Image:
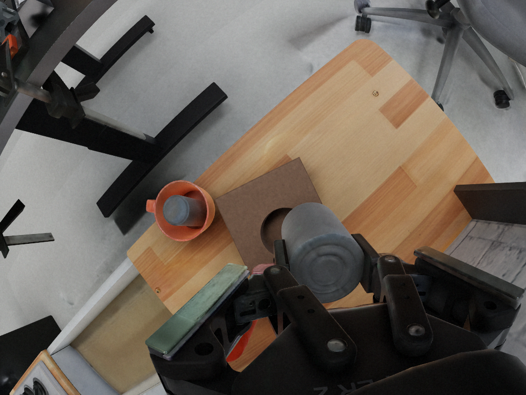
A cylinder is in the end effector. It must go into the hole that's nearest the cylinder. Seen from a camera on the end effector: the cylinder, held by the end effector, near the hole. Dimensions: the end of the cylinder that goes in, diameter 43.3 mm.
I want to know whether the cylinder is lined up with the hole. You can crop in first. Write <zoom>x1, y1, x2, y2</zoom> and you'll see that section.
<zoom>210, 150, 380, 320</zoom>
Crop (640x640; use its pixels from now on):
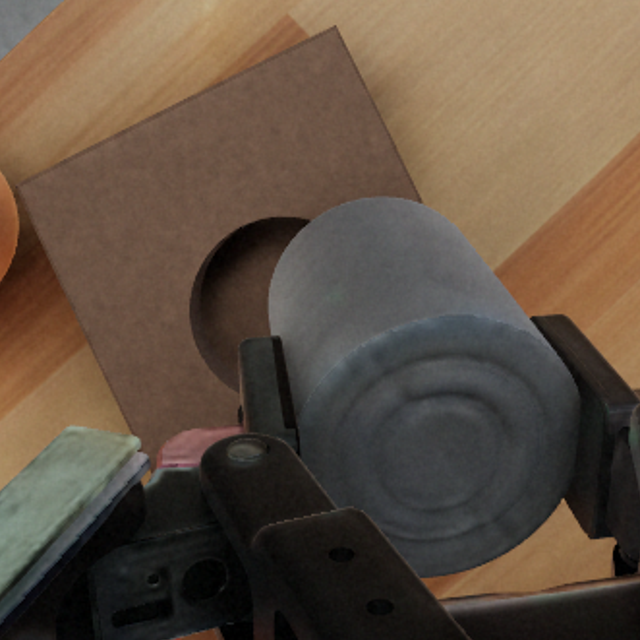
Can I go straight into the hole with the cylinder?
No. Tilt the cylinder's back end 6° to the left and 15° toward the top of the picture, pivoting on its leading end. Move the cylinder 20.2 mm to the left and 6.3 mm toward the bottom of the picture. Then slide it straight in.
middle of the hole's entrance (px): x=283, y=311
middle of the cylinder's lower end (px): x=376, y=301
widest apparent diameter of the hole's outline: 189 px
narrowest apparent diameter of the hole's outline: 187 px
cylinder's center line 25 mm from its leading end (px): x=398, y=353
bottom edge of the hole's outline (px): x=282, y=404
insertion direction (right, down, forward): [0.13, 0.02, 0.99]
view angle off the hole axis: 7°
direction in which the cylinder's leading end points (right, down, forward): [0.01, -0.25, 0.97]
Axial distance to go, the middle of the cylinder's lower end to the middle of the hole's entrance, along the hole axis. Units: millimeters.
Can't tell exactly when looking along the axis: probably 34 to 60 mm. A look from the side would help.
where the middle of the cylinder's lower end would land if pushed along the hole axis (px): x=369, y=285
